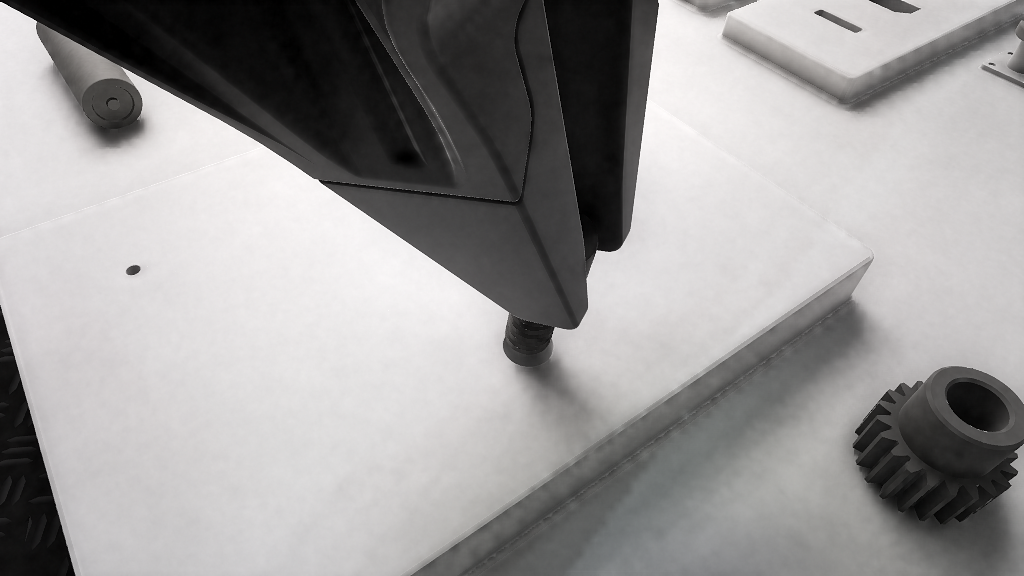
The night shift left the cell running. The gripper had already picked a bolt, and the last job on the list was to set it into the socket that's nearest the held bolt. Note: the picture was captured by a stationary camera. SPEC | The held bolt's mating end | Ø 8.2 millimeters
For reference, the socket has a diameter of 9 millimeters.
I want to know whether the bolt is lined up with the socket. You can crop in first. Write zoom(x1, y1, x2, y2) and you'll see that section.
zoom(470, 290, 570, 390)
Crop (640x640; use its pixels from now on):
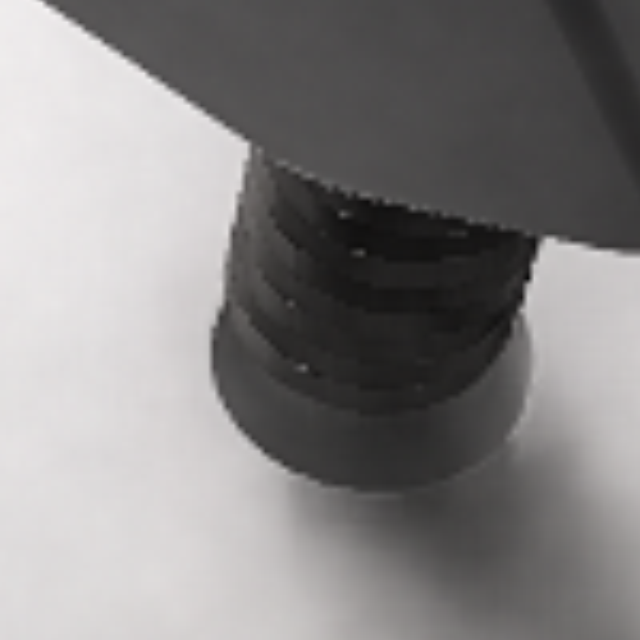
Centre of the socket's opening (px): [373, 354]
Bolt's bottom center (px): [369, 294]
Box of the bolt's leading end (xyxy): [223, 170, 514, 422]
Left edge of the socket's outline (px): [214, 341]
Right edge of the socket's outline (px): [533, 367]
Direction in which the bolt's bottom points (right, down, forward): [-0.12, 0.58, 0.81]
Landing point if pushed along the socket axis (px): [364, 354]
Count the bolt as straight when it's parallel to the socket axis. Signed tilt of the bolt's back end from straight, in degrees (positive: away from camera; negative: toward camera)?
-5°
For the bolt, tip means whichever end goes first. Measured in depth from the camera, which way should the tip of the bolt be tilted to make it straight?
Toward the camera
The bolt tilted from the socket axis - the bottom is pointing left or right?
Left
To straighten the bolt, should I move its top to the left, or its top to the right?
Top to the left
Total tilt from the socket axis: 8°
